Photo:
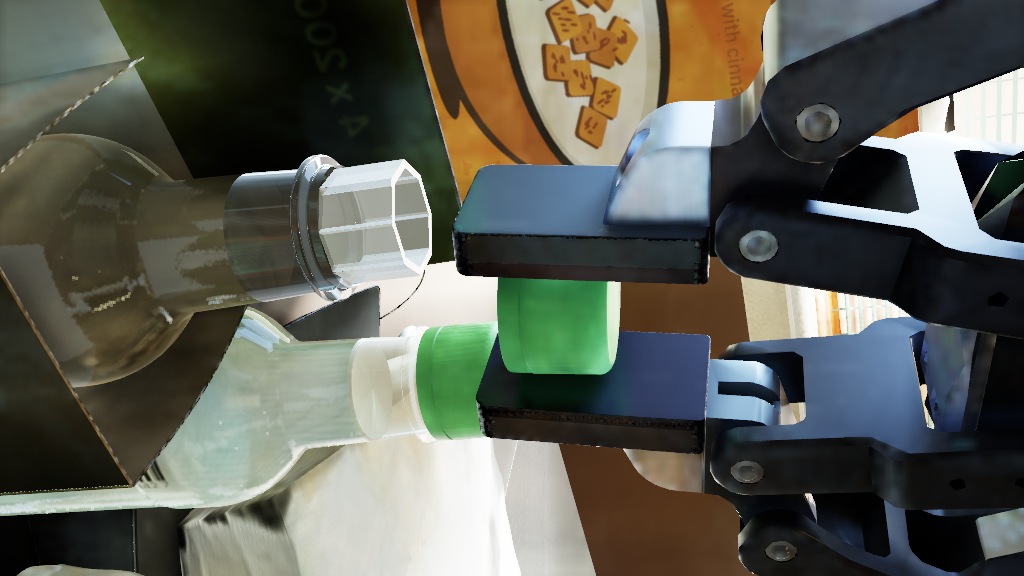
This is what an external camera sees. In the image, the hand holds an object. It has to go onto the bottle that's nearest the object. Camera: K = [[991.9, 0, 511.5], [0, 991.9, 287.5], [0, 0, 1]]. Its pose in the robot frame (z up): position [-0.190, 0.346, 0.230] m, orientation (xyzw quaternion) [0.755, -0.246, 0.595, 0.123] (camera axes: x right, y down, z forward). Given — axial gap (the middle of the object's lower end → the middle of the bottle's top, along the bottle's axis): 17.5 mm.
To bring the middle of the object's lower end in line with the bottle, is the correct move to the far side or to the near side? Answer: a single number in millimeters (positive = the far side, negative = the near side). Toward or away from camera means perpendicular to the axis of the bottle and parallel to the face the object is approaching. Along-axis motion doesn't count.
4.3
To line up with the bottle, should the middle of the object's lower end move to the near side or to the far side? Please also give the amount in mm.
far side, 4.3 mm
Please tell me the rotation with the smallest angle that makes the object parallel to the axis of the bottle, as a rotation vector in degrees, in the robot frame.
[-8, 1, 0]
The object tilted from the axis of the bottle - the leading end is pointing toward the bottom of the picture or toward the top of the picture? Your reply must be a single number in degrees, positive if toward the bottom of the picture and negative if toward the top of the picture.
-7
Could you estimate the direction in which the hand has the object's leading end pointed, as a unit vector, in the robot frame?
[0.01, 0.14, -0.99]
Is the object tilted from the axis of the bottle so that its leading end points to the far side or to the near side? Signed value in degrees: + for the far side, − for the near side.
-3
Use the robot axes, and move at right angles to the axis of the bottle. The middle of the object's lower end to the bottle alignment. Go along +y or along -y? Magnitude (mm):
+y, 11.7 mm
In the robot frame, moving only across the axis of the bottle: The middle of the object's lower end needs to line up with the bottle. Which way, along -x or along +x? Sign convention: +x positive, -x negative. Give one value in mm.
10.9
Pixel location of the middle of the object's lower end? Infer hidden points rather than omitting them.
(512, 295)
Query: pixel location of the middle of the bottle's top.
(413, 217)
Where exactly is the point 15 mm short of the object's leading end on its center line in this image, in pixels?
(602, 297)
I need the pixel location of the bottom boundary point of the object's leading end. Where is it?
(512, 371)
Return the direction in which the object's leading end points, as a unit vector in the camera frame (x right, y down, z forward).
[-0.98, -0.02, 0.20]
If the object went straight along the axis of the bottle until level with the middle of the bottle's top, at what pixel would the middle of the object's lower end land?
(415, 306)
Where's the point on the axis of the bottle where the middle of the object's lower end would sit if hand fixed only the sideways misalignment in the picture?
(508, 204)
